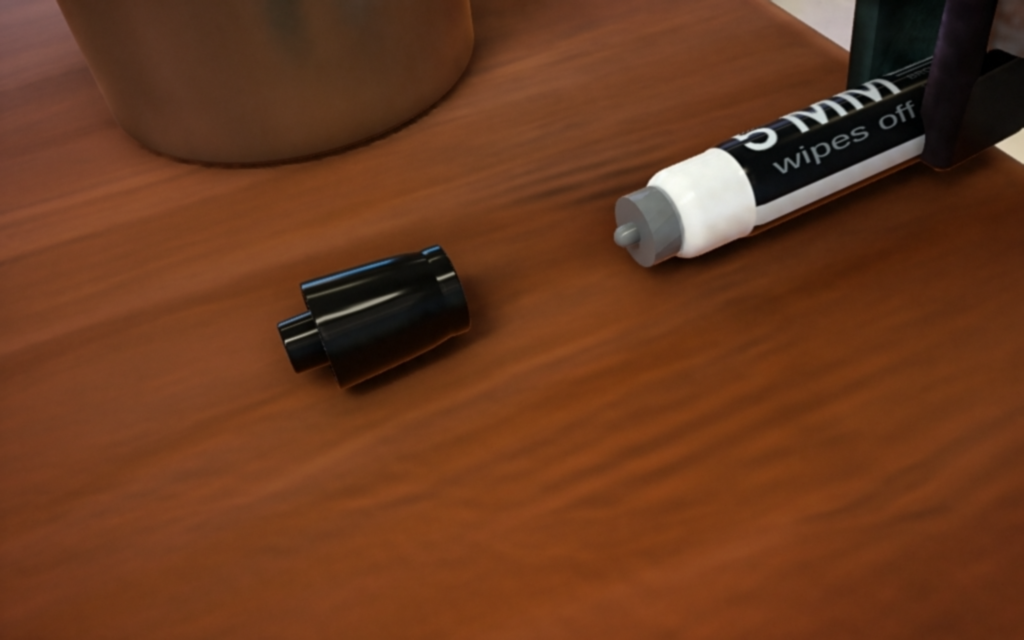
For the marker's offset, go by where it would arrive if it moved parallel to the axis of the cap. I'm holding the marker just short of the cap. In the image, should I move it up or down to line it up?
up
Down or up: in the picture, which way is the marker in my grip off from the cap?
down
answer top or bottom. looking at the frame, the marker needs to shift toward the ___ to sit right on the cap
top
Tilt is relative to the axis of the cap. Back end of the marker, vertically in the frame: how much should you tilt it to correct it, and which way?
2°, down
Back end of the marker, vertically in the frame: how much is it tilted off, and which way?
2°, up
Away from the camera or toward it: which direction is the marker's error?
Toward the camera.
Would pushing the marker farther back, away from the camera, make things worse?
No
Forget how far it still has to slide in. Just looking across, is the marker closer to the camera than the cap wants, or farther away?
closer
